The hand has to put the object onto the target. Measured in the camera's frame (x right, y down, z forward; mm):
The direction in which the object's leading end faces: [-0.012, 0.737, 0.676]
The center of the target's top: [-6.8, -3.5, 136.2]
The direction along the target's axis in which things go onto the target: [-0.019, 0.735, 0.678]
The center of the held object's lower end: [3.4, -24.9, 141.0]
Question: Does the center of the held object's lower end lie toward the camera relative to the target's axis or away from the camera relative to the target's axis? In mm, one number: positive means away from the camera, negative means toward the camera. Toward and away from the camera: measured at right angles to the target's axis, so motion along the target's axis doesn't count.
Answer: 18.0
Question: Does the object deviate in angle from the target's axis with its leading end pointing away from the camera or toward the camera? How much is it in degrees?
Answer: 0°
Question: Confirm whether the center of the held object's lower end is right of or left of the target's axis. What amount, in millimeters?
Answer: right, 10.0 mm
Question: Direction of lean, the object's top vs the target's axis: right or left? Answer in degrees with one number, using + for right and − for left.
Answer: 0
